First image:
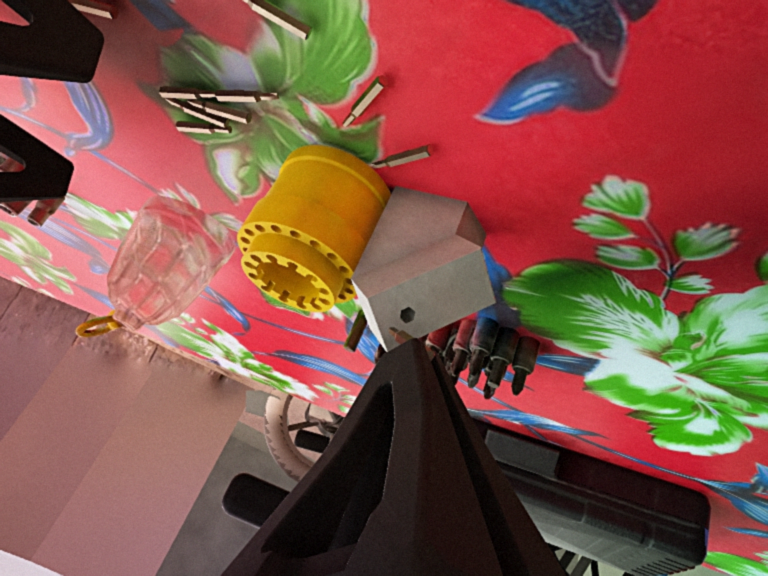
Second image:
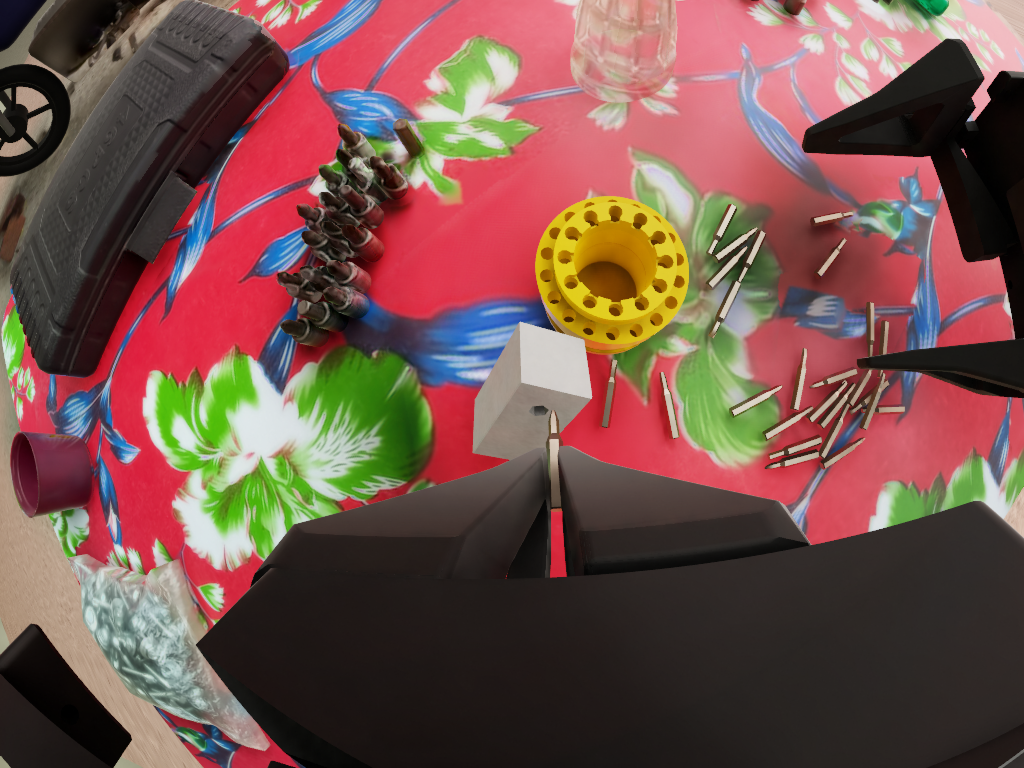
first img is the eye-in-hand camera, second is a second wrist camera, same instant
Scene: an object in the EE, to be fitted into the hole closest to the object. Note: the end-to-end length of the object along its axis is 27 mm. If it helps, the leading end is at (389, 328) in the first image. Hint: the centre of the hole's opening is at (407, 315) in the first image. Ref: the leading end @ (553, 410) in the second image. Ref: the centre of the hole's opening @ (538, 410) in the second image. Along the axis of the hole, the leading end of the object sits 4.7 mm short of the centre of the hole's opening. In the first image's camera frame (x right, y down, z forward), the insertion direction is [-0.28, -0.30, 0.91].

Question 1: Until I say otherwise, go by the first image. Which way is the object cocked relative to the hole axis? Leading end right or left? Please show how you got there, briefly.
Leading end at (389, 328)
10 mm back along its center line: (402, 338)
If it were straight, that would be at (399, 341)
The difference has a component of 3.4 px right
At about 3.17 px/mm, that's 3.4 / 3.17 = 1.1 mm
Its tail end leans asin(1.1 / 10) = 6° that way, so its leading end points left
=> left

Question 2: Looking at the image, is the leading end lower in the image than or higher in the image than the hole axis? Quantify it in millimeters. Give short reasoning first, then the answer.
Leading end at (389, 328), hole at (407, 315)
Gap along the axis ≈ 4.7 mm
Pushed straight in, it lands at (385, 323)
Its miss has a component of 6.0 px toward the bottom of the picture
Scale that way ≈ 2.84 px/mm
Offset = 6.0 / 2.84 = 2.1 mm
=> lower, 2.1 mm

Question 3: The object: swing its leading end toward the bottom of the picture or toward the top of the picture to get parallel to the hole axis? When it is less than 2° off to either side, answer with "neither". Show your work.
Leading end at (389, 328)
10 mm back along its center line: (402, 338)
If it were straight, that would be at (399, 341)
The difference has a component of 2.3 px toward the top of the picture
At about 3.05 px/mm, that's 2.3 / 3.05 = 0.8 mm
Its tail end leans asin(0.8 / 10) = 5° that way, so its leading end points toward the bottom of the picture
=> up
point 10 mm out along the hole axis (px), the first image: (417, 326)
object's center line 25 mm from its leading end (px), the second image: (556, 502)
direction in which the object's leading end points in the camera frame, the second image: [0.00, -0.87, 0.49]
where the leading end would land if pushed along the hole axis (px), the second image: (552, 396)

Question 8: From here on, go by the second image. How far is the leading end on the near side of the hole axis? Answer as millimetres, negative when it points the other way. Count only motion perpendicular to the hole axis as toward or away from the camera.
+6.8

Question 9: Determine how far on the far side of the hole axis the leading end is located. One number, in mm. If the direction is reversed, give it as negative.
-6.8
